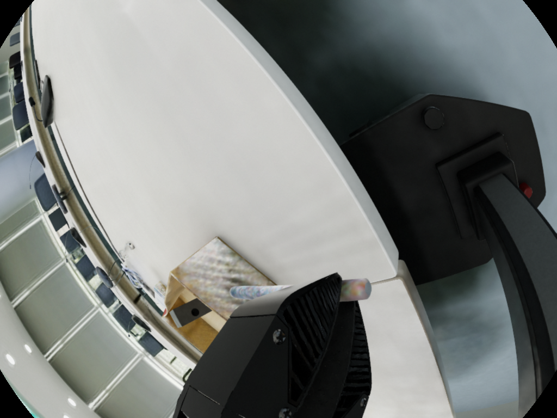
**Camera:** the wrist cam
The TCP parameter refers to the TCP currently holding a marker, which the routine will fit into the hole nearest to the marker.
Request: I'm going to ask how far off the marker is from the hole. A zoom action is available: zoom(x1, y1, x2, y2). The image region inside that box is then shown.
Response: zoom(150, 250, 250, 350)
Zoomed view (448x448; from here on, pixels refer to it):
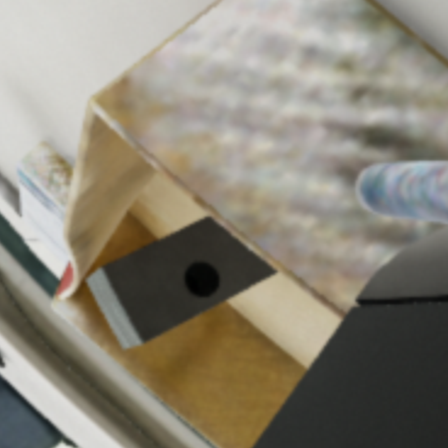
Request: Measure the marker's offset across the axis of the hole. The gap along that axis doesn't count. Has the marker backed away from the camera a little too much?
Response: Yes
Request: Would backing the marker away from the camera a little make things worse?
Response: Yes
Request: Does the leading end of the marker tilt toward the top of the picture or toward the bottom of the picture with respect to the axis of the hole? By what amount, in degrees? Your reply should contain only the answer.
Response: Up, 12°
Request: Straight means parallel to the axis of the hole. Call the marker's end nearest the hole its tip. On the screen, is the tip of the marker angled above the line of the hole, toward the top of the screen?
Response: Yes
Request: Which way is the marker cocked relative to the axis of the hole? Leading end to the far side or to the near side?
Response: Far side
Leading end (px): (375, 188)
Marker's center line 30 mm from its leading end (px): (439, 191)
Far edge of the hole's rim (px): (217, 271)
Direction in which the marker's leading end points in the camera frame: [-0.57, 0.30, 0.76]
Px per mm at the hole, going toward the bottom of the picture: 2.9
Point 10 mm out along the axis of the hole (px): (208, 276)
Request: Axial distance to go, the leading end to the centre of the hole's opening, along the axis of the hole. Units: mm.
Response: Unclear when looking along the axis: probably 121 to 159 mm. A look from the side would settle it.
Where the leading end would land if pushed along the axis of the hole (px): (209, 273)
